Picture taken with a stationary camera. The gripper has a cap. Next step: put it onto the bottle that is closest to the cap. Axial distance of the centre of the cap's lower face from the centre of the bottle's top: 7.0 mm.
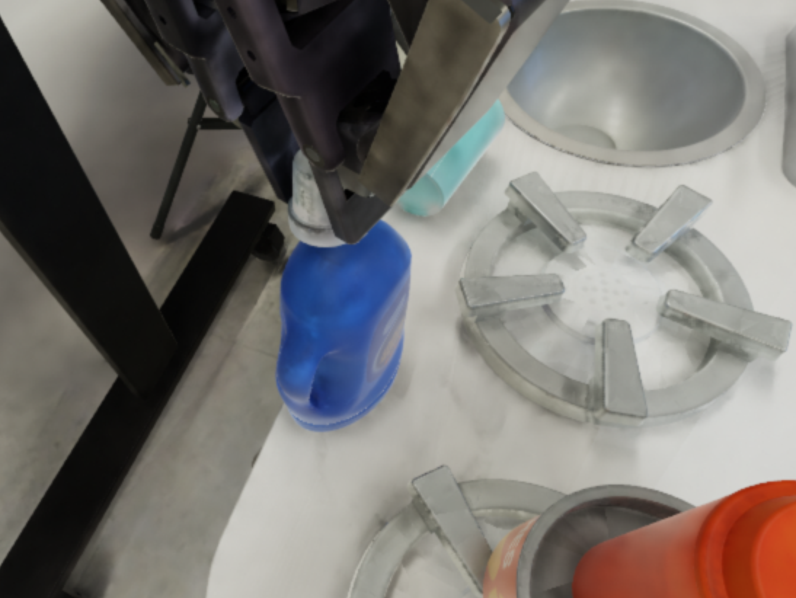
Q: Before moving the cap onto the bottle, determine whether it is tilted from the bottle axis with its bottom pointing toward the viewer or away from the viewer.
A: Toward
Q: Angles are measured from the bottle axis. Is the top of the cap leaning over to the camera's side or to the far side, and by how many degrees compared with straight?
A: To the far side, 9 degrees.
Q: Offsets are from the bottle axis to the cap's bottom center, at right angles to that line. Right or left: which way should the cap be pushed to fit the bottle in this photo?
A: It should be pushed to the right.
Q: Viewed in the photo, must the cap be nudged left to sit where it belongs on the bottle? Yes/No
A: No
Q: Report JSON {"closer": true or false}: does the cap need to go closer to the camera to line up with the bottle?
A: {"closer": true}
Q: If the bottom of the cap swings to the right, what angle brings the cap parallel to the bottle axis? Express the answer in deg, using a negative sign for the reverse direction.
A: -2
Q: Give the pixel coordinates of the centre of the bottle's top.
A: [341, 242]
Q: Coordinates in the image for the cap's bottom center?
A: [327, 220]
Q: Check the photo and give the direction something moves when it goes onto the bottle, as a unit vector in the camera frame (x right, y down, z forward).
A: [0.11, 0.51, 0.85]
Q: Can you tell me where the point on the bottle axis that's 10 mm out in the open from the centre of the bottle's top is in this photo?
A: [342, 223]
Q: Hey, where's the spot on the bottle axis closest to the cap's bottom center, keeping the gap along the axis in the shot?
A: [341, 229]
